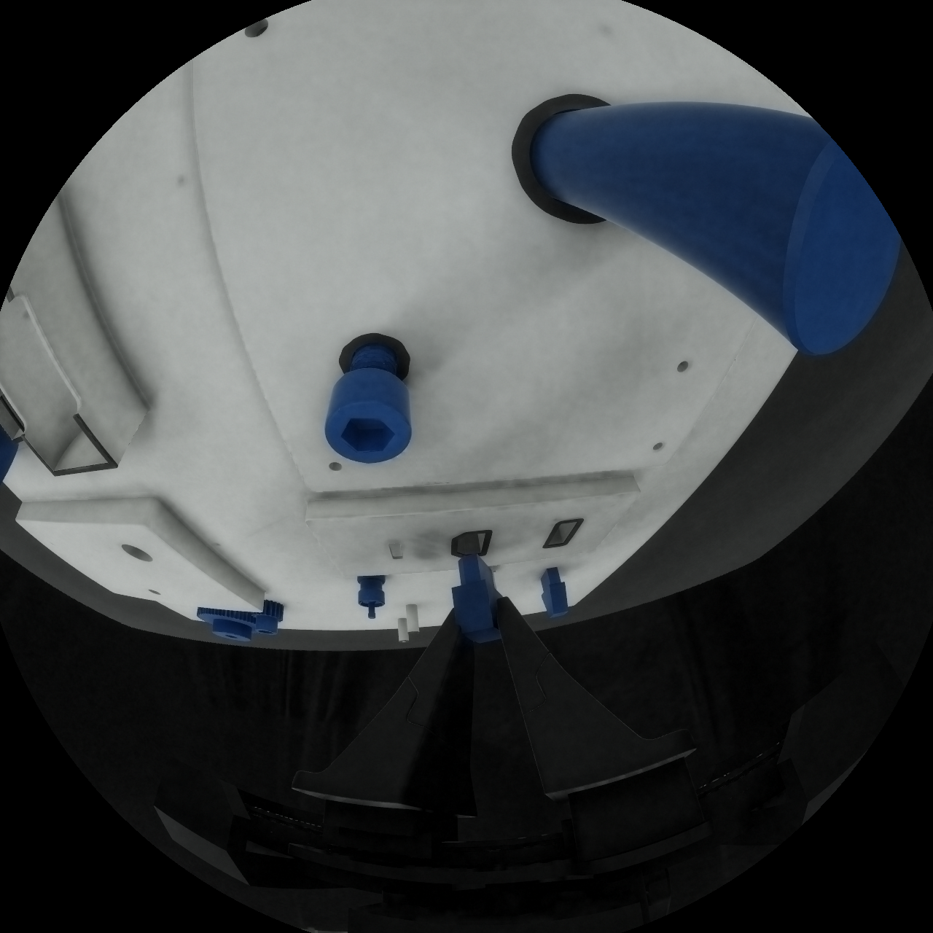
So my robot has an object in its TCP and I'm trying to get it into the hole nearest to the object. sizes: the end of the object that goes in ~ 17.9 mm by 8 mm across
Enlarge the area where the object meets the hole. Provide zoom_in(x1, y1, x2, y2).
zoom_in(360, 490, 540, 670)
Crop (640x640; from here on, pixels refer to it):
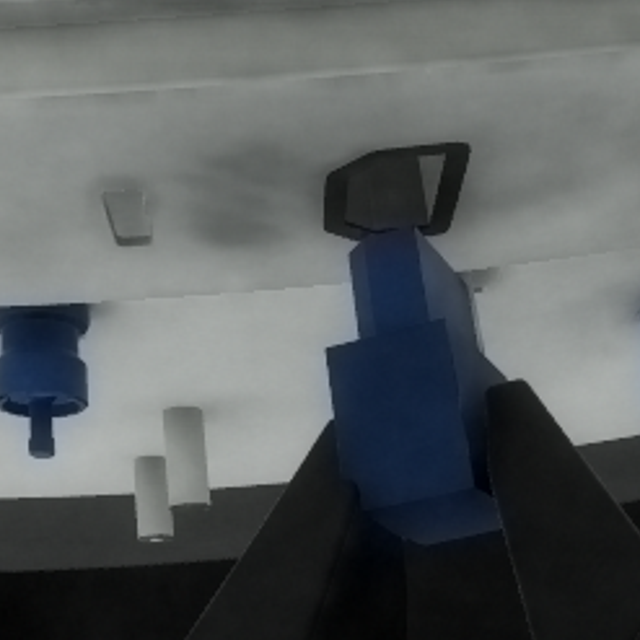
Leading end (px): (406, 265)
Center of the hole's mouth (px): (392, 198)
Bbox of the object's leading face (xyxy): [350, 224, 466, 296]
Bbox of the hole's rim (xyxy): [346, 155, 444, 233]
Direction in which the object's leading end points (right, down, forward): [-0.13, -0.75, 0.65]
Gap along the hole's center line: 7.1 mm
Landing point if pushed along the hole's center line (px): (396, 204)

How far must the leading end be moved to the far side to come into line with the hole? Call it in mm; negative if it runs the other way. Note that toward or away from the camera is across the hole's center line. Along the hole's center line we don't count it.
-1.7

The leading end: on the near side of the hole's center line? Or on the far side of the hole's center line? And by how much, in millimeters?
Far side, 1.7 mm

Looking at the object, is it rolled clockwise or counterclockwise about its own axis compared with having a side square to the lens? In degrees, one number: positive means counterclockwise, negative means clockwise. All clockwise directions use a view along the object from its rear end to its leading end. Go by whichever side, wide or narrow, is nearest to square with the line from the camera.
16

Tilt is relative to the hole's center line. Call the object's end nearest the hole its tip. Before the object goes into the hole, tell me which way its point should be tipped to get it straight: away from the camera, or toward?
Toward

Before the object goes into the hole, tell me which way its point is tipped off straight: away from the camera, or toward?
Away

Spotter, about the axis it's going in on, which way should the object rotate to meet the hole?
Clockwise

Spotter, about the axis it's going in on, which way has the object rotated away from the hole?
Counterclockwise

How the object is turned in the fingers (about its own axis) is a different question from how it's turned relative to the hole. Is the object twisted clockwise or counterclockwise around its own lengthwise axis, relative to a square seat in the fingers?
Counterclockwise
